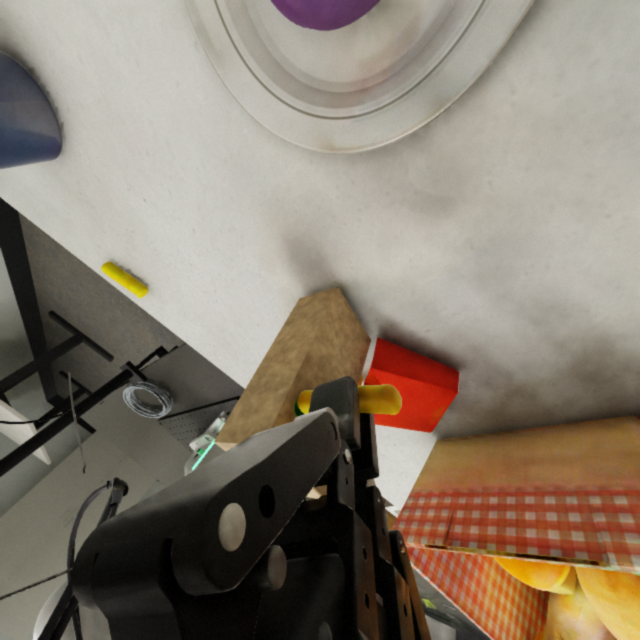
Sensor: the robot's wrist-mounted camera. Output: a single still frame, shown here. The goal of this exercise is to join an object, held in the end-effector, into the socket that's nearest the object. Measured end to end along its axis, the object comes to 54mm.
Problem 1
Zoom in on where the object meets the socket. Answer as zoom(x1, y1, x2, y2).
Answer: zoom(270, 330, 400, 460)
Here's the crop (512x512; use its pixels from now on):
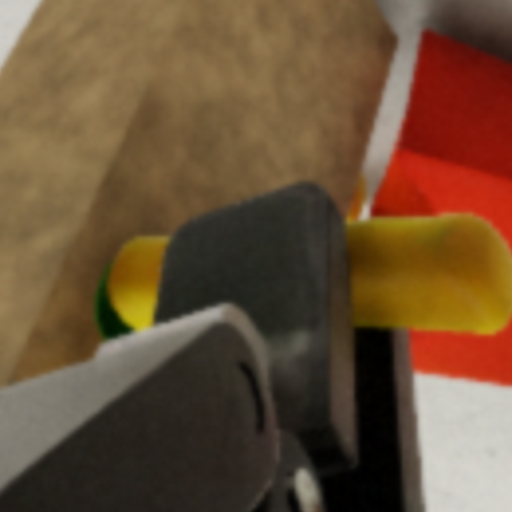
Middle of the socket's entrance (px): (133, 313)
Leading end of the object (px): (130, 289)
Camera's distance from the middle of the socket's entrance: 16.8 cm
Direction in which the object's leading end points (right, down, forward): [-0.79, 0.19, 0.58]
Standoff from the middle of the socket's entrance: 0.9 mm
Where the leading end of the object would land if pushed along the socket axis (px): (125, 289)
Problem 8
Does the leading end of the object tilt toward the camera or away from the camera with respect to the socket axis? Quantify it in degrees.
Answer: Away, 1 degree
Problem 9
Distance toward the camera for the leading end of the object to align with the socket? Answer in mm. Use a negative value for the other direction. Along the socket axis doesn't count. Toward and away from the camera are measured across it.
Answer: -1.6
